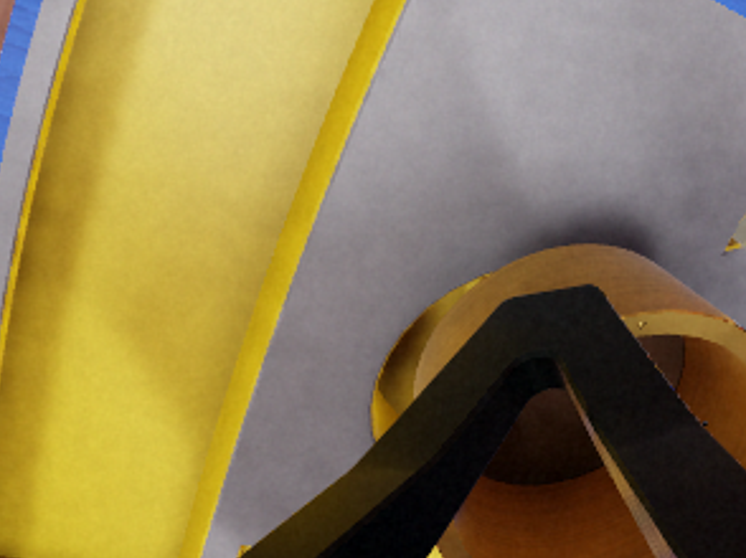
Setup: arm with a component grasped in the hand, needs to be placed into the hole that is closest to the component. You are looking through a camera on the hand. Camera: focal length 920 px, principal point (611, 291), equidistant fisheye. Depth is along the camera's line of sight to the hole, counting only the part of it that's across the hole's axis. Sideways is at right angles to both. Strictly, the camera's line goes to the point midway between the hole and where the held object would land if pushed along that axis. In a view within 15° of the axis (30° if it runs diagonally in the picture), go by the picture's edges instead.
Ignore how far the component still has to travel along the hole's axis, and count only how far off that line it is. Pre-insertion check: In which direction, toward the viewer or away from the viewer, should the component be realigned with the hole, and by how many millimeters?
Away from the viewer, 16 mm
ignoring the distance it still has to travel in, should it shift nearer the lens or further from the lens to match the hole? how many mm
further from the lens, 16 mm
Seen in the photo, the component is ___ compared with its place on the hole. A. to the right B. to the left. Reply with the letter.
A
